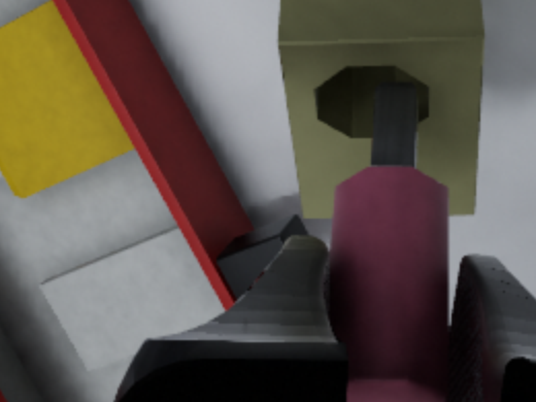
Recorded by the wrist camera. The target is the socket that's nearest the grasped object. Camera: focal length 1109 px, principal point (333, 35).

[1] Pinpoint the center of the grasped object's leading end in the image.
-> (397, 90)

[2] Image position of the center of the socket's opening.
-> (372, 103)

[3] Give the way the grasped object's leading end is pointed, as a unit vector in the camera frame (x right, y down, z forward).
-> [0.07, -0.75, 0.66]

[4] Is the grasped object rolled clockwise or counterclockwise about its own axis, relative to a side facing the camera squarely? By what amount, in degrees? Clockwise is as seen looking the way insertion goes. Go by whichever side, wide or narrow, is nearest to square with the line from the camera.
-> counterclockwise, 4°

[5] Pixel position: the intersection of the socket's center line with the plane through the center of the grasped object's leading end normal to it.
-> (372, 104)

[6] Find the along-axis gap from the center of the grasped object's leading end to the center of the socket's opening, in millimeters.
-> 0 mm

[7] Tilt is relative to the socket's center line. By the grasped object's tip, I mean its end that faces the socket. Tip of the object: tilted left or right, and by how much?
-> Right by 3°

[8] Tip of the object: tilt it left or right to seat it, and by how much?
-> Left by 3°

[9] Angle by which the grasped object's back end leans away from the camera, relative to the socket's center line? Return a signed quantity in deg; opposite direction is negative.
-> +1

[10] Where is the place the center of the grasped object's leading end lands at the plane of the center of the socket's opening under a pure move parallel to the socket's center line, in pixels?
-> (397, 89)

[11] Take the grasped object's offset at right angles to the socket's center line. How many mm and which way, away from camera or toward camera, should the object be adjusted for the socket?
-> 4 mm away from the camera.

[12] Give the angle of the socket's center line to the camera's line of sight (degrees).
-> 51°

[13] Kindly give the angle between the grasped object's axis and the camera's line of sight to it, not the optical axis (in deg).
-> 51°

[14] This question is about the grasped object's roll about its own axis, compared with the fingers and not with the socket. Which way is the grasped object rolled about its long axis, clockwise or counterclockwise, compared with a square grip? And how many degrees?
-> counterclockwise, 7°
